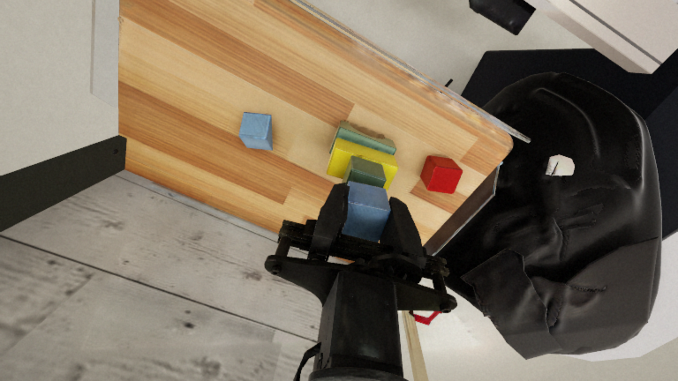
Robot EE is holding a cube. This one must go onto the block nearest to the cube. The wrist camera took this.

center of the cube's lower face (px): (362, 200)
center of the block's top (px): (362, 190)
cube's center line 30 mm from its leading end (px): (363, 223)
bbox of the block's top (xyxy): [339, 168, 387, 209]
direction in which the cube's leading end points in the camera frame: [0.06, -0.48, 0.88]
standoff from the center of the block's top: 8.5 mm
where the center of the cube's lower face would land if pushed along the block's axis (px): (362, 194)
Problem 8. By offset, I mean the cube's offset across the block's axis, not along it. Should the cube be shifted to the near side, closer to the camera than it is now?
Yes
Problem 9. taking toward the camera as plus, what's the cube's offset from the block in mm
-4.1 mm
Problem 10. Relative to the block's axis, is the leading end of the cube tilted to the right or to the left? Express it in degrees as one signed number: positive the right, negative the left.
0
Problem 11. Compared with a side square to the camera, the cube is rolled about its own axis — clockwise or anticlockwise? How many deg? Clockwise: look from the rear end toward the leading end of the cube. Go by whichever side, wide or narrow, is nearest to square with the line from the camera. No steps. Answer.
clockwise, 18°
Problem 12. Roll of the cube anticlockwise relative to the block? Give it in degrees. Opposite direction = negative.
5
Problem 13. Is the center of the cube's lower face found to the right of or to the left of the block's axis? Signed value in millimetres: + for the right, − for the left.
-0.8
